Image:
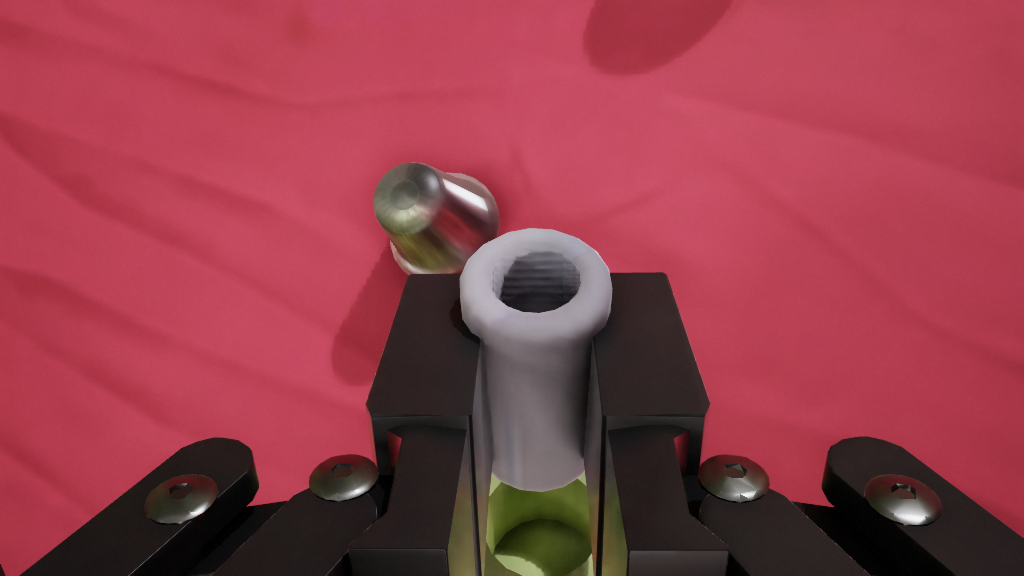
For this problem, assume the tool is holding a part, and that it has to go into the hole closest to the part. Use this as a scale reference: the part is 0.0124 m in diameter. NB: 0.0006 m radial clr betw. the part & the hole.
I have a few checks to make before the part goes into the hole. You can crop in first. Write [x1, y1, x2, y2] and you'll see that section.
[320, 176, 720, 576]
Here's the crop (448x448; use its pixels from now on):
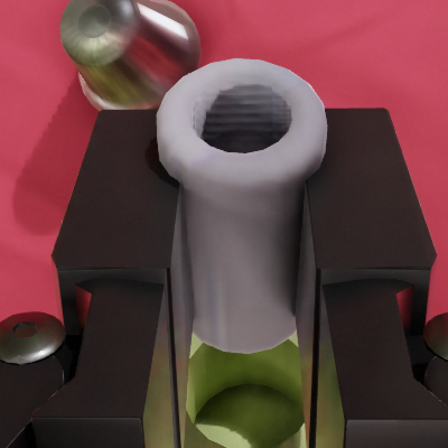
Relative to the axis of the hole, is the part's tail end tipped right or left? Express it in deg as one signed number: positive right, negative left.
1
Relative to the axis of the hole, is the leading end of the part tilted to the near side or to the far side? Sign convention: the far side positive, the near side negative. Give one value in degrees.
-1
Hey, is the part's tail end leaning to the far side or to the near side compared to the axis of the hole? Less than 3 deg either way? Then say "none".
none
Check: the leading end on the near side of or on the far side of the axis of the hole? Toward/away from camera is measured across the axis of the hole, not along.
far side
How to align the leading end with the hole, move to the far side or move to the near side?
near side
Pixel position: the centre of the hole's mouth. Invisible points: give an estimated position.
(248, 385)
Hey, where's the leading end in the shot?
(243, 295)
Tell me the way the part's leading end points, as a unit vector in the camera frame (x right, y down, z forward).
[0.03, 0.66, 0.75]
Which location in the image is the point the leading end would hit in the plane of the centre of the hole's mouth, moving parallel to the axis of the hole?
(245, 369)
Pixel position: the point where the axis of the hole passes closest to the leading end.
(246, 313)
